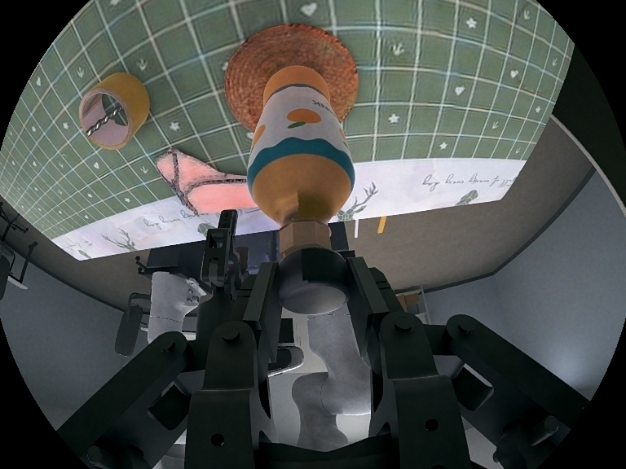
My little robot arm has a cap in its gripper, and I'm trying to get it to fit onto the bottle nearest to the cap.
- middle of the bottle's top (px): (305, 257)
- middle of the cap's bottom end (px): (312, 266)
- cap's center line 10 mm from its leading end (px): (313, 285)
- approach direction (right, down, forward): [-0.08, -0.84, 0.53]
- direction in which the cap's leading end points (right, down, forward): [-0.06, -0.71, 0.70]
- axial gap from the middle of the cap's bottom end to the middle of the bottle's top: 4.9 mm
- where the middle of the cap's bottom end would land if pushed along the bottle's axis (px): (311, 256)
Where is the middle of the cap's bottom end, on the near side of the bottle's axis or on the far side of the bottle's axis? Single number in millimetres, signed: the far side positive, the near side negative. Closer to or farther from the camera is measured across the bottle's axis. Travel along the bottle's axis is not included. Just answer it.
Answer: -0.2
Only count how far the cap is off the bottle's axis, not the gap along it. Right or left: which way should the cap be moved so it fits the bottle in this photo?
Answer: left
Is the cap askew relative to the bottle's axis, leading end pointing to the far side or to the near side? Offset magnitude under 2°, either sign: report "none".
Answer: far side
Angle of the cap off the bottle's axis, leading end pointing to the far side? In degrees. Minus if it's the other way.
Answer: 13
